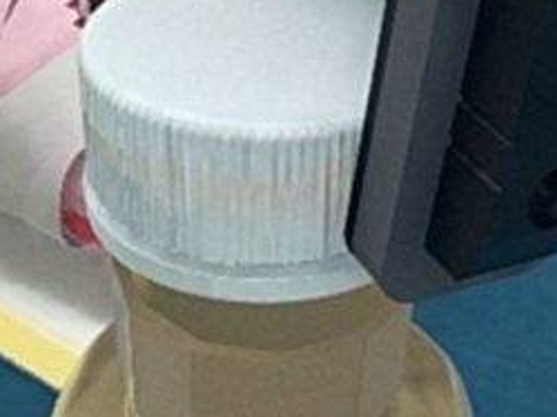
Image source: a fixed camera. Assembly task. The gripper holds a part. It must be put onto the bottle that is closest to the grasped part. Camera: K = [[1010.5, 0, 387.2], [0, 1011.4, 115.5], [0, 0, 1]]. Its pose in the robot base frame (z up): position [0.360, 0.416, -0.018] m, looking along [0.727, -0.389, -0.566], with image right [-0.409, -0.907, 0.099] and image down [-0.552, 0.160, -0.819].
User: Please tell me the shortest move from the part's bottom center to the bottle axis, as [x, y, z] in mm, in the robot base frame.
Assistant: [-5.5, 1.5, 0.0]
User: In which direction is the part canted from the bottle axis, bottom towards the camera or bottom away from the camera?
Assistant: Towards
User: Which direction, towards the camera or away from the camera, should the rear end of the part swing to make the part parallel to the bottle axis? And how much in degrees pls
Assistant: Towards, 3°
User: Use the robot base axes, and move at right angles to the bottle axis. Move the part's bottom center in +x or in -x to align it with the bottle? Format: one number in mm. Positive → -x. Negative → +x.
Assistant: 5.5
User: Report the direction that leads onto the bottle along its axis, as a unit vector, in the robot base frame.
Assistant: [0.00, 0.00, -1.00]
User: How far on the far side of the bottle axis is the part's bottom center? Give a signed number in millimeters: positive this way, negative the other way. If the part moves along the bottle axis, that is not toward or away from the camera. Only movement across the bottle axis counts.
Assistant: 5.7
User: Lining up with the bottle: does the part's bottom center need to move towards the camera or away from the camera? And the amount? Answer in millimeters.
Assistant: Towards, 5.7 mm
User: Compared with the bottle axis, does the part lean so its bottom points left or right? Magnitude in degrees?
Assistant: Right, 1°
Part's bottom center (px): (267, 183)
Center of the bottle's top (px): (269, 245)
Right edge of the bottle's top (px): (420, 249)
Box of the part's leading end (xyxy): [85, 94, 441, 304]
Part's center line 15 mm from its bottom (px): (269, 62)
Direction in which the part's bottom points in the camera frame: [-0.07, 0.85, 0.53]
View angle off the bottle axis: 48°
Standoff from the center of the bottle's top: 3.7 mm
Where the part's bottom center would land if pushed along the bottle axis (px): (266, 210)
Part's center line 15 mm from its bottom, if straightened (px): (272, 66)
